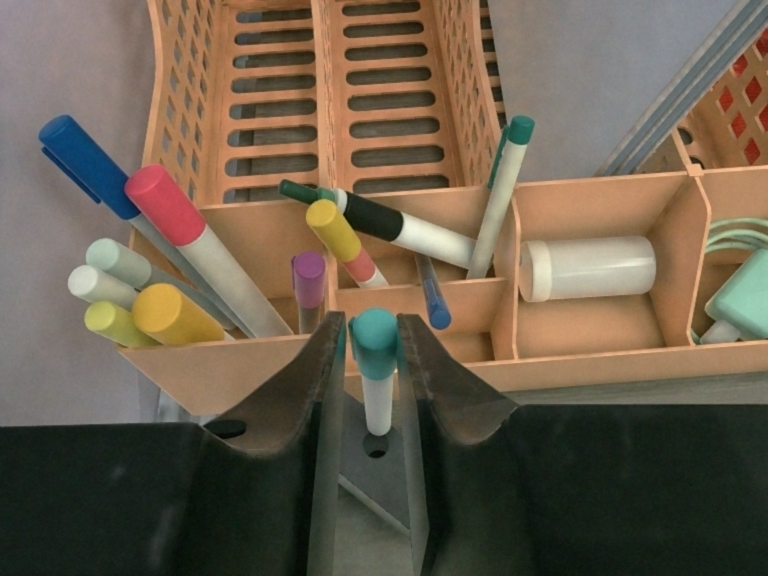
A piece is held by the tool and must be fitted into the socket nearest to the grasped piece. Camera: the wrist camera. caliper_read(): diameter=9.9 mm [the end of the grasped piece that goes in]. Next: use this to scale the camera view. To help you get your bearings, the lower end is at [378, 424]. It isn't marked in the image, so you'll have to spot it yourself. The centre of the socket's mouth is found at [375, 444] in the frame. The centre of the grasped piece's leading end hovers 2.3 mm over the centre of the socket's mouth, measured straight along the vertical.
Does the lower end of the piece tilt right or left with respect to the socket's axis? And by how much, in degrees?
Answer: Left, 1°
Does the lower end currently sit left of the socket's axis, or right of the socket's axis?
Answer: Right
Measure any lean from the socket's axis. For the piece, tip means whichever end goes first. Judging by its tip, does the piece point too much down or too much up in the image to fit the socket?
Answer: up
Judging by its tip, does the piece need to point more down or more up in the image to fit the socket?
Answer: down
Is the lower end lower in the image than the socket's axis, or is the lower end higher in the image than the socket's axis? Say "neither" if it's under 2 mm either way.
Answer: Higher
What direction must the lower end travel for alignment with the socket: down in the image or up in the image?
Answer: Down
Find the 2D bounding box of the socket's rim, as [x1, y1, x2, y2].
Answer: [362, 430, 389, 458]
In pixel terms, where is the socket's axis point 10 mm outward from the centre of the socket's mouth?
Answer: [375, 438]
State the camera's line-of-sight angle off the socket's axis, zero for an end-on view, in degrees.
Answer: 13°
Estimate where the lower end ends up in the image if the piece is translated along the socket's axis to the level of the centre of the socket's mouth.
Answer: [379, 425]
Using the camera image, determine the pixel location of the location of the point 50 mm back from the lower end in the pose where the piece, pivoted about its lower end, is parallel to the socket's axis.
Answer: [375, 387]
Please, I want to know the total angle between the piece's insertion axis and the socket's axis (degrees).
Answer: 2°
